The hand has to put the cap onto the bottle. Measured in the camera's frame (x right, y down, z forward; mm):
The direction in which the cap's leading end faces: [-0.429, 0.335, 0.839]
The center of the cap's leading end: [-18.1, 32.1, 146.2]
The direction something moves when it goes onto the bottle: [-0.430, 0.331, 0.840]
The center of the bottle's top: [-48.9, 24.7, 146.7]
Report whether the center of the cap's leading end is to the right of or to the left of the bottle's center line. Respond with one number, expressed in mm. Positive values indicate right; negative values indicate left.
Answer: 28.7
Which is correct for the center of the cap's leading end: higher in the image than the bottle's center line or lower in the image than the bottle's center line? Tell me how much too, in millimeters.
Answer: Lower, 7.2 mm
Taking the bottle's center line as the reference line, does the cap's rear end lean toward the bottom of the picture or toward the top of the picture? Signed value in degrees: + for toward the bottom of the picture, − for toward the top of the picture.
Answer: 0
